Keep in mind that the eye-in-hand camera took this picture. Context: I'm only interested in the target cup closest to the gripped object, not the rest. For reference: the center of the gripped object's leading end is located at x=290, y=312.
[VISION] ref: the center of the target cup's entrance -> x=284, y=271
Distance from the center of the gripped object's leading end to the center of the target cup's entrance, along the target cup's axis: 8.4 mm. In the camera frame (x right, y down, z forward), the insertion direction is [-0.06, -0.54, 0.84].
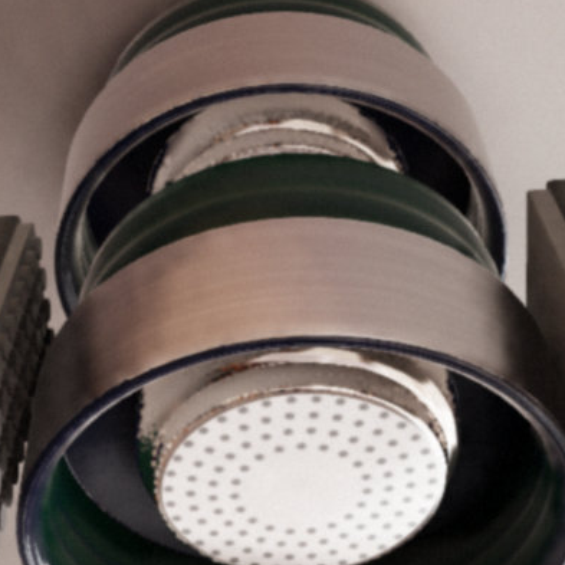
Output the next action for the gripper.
Move the gripped object 1 mm to the left. Then guide it straight in.

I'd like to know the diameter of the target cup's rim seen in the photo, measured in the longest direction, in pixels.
432 px

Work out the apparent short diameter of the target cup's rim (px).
321 px

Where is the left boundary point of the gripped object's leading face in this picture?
x=84, y=327

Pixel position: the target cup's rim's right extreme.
x=499, y=254

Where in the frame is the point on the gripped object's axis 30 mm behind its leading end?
x=301, y=488

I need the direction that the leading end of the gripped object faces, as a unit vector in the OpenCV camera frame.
[-0.05, -0.55, 0.83]

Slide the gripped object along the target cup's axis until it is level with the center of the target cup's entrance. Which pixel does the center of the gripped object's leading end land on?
x=287, y=272
